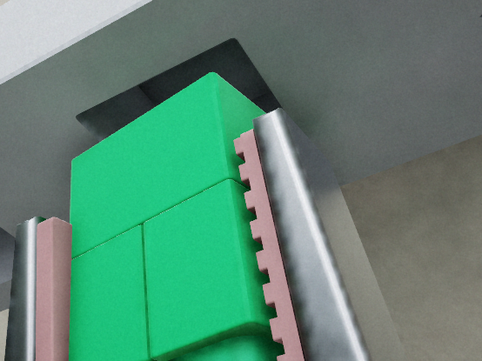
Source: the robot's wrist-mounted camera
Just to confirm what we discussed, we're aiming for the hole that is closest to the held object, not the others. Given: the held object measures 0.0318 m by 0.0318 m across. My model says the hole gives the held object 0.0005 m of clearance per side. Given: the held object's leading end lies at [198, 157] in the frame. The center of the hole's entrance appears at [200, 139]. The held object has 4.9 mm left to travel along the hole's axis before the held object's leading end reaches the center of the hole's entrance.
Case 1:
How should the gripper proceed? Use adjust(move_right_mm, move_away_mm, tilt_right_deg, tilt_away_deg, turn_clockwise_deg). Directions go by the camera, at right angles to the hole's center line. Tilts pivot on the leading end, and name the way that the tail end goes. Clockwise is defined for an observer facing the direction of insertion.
adjust(0.4, 0.2, -6, -9, 8)
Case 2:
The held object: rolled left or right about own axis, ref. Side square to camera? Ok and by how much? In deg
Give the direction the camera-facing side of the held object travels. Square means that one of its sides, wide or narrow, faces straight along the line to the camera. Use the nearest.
left, 35°
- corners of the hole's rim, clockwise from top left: [73, 116], [234, 36], [317, 160], [174, 215]
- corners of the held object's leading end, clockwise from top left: [69, 160], [212, 69], [317, 154], [187, 219]
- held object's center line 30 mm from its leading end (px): [218, 319]
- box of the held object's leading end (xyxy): [69, 69, 317, 219]
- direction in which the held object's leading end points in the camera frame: [-0.11, -0.81, 0.58]
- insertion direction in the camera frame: [-0.01, -0.71, 0.71]
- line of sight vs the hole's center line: 44°
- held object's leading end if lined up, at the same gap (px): [200, 157]
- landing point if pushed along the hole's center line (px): [198, 138]
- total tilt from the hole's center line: 11°
